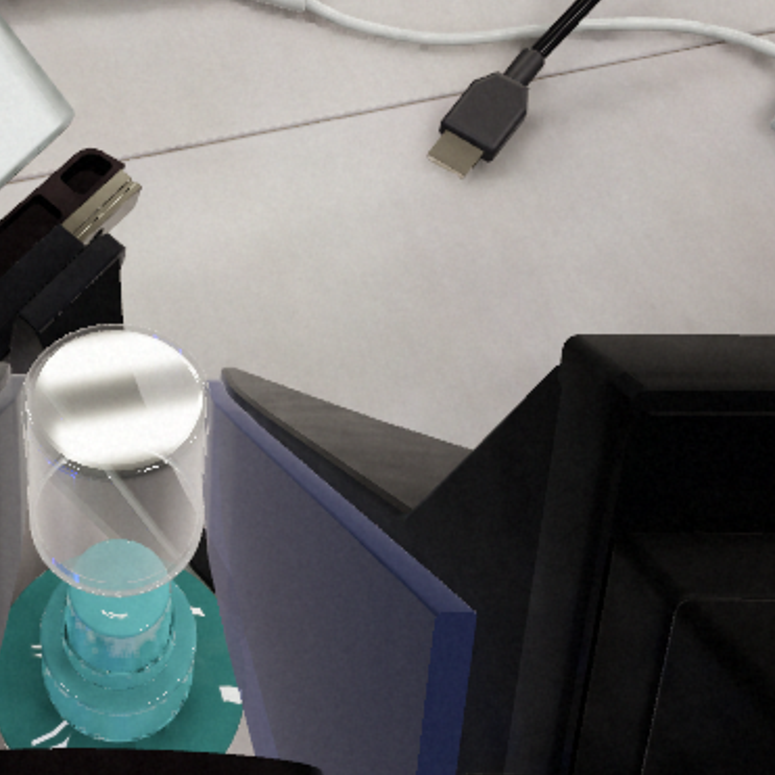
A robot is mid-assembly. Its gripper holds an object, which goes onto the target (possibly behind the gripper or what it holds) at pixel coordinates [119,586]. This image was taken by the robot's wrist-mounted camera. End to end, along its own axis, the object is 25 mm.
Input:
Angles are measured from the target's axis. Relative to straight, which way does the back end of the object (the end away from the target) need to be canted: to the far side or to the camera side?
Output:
Camera side

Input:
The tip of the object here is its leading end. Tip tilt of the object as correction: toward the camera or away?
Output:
As correction, the tip should be tilted 7° away from the camera.
